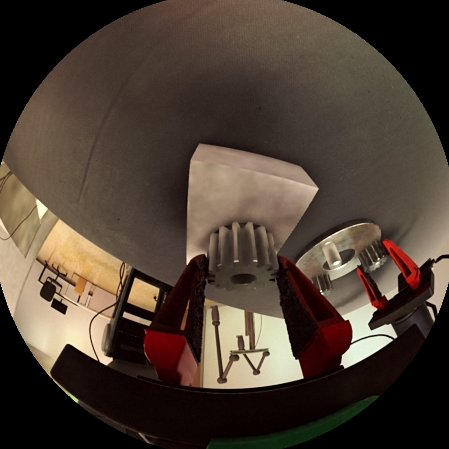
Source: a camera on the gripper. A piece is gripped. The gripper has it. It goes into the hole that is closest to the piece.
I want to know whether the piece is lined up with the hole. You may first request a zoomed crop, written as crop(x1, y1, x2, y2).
crop(190, 180, 320, 310)
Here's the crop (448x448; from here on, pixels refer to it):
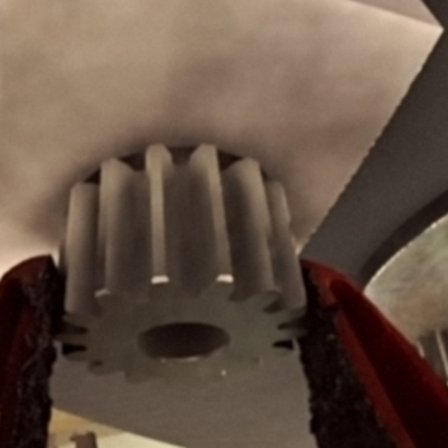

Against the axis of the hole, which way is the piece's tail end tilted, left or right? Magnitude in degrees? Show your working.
Leading end at x=175, y=221
20 mm back along its center line: x=180, y=316
If it were straight, that would be at x=181, y=315
The difference has a component of 0.9 px left
At about 5.96 px/mm, that's 0.9 / 5.96 = 0.2 mm
Its tail end leans asin(0.2 / 20) = 1° that way, so its leading end points right
Final answer: left, 1°

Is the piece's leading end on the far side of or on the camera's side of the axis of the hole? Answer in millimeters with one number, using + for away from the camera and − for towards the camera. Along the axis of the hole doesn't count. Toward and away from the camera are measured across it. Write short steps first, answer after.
Leading end at x=175, y=221, hole at x=175, y=224
Gap along the axis ≈ 2.6 mm
Pushed straight in, it lands at x=174, y=210
Its miss has a component of 14.3 px towards the camera
Scale that way ≈ 3.16 px/mm
Offset = 14.3 / 3.16 = 4.5 mm
Final answer: -4.5

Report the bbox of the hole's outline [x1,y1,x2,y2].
[65, 146, 283, 282]

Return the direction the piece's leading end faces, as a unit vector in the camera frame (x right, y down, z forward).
[0.02, -0.72, 0.69]

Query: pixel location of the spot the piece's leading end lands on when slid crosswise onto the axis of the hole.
x=176, y=235
